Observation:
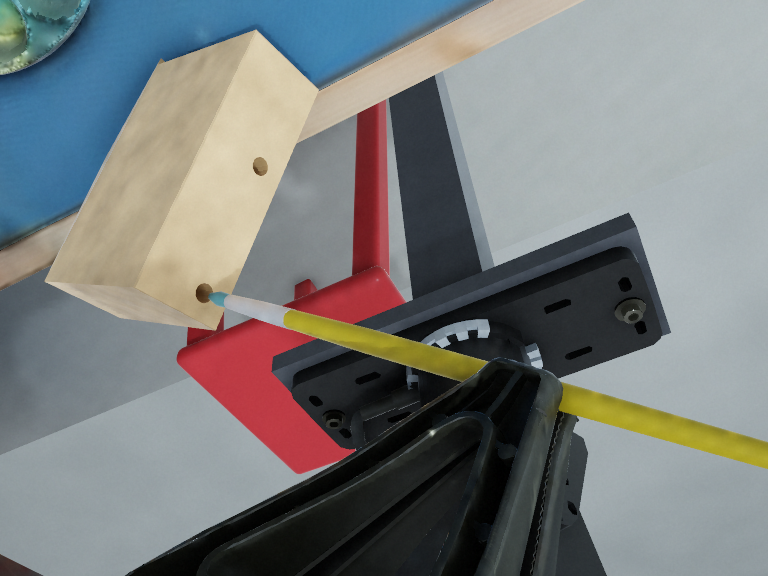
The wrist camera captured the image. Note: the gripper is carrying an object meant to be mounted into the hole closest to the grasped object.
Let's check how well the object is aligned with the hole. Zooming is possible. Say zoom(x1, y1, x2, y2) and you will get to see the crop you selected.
zoom(180, 220, 280, 320)
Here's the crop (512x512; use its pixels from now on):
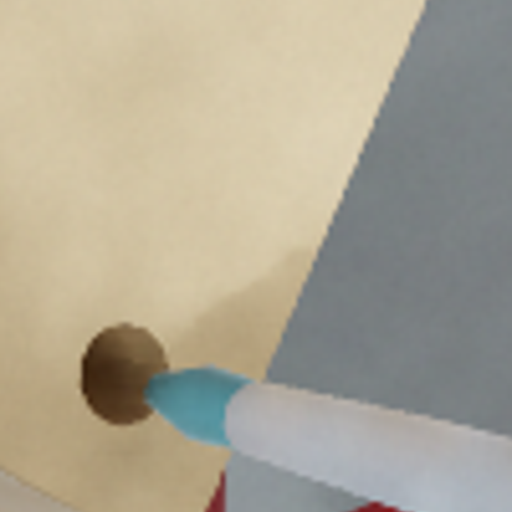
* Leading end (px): [158, 390]
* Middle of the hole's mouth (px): [124, 374]
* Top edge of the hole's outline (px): [128, 322]
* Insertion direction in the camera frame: [-0.74, -0.03, 0.67]
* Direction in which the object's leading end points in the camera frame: [-0.66, -0.13, 0.74]
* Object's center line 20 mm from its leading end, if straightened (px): [360, 405]
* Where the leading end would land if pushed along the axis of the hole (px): [143, 389]

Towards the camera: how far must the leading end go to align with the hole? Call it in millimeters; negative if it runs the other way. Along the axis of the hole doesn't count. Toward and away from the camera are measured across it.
+1.4

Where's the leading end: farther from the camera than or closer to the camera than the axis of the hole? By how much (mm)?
1.4 mm farther

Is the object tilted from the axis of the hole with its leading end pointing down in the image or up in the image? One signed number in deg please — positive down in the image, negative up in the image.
-6

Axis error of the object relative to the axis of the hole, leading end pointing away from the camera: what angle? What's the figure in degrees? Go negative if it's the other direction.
+5

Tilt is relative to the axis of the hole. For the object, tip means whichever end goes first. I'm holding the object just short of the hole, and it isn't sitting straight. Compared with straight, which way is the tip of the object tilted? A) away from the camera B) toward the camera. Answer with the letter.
A
